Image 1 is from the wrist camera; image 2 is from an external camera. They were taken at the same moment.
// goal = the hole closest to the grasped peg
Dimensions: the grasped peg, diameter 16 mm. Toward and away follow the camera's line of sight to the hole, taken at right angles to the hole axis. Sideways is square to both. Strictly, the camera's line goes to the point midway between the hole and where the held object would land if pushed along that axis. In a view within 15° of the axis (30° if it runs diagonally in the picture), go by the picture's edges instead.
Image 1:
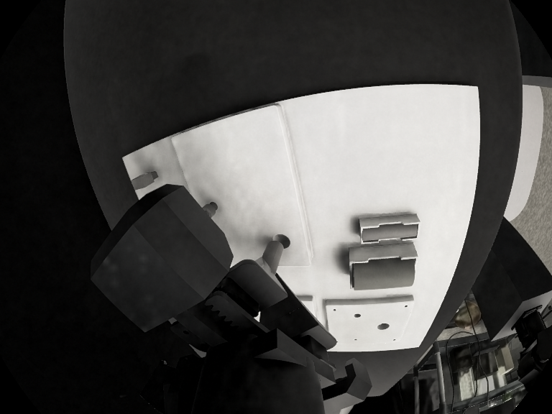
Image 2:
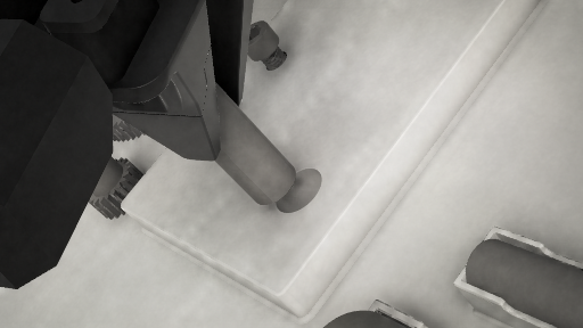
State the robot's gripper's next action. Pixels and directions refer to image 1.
Move the grasped peg 3.2 mm right and 5.1 mm towards the camera. Then slide it straight in.
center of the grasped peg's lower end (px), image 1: x=275, y=246
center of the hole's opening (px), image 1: x=281, y=241
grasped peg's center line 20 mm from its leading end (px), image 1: x=270, y=261
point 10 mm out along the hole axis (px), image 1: x=278, y=248
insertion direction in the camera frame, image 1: [0.26, -0.47, 0.84]
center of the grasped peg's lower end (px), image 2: x=275, y=184
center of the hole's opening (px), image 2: x=298, y=190
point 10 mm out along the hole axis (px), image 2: x=279, y=170
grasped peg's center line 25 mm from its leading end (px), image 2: x=227, y=134
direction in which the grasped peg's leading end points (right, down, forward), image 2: [0.55, 0.60, 0.59]
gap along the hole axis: 4.3 mm
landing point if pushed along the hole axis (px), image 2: x=283, y=193
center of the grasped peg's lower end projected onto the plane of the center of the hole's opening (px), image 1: x=276, y=244
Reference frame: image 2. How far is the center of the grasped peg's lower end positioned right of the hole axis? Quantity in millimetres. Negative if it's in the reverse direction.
-4.0
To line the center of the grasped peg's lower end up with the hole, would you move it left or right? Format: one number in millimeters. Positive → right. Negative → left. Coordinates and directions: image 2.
4.0
